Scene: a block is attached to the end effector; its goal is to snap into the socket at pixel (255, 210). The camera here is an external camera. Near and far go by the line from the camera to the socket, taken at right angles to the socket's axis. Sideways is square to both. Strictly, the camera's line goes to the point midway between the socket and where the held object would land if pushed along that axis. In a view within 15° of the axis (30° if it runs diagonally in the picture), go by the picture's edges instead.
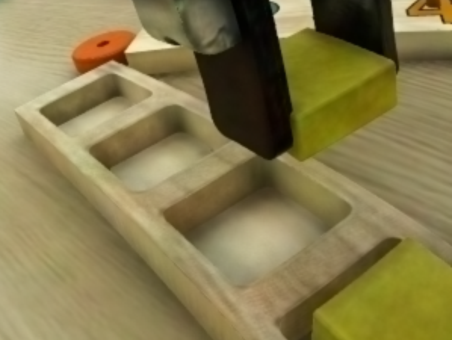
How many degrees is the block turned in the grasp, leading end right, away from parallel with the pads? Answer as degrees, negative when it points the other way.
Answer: 0

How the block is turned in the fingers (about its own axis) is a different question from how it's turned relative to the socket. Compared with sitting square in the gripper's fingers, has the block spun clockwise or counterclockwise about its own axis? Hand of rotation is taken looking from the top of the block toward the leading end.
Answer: clockwise

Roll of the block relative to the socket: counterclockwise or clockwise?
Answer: clockwise
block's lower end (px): (309, 108)
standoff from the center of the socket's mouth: 25.3 mm
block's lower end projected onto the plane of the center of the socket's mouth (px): (316, 198)
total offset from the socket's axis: 17.1 mm
